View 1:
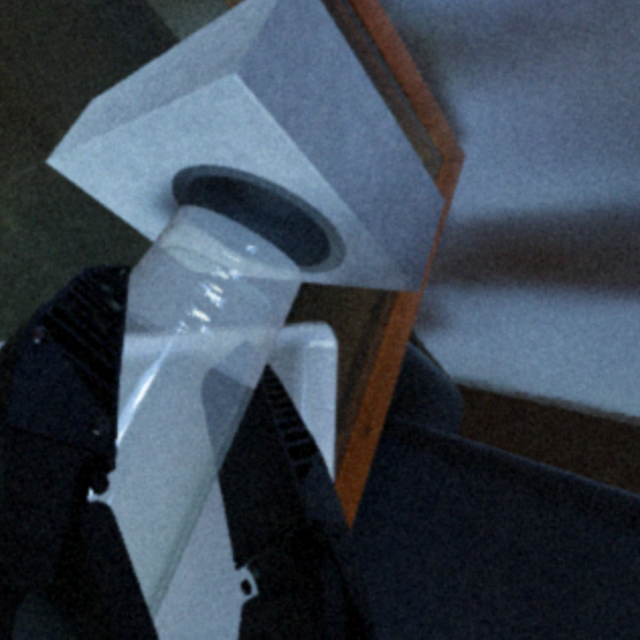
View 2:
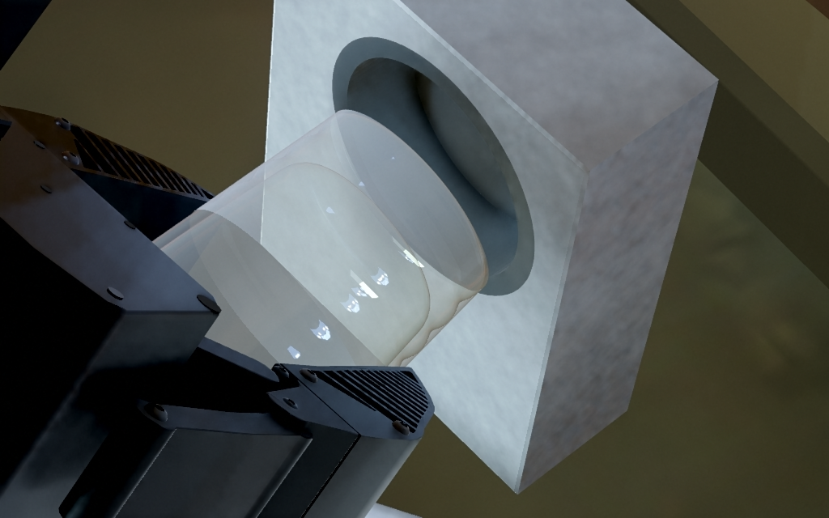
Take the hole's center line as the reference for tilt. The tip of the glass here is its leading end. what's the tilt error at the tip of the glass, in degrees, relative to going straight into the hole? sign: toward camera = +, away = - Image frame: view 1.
+9°

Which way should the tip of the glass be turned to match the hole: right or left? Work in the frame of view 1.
Left

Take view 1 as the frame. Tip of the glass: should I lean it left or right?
Left.

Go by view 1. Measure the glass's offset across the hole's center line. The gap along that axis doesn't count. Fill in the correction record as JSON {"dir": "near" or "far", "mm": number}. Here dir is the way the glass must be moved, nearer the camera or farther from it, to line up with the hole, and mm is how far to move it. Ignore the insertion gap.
{"dir": "near", "mm": 4.1}

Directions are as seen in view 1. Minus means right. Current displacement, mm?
1.5 mm

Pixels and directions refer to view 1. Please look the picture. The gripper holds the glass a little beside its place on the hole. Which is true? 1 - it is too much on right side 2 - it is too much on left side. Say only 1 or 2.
2

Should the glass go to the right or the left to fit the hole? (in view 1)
It should go to the right.
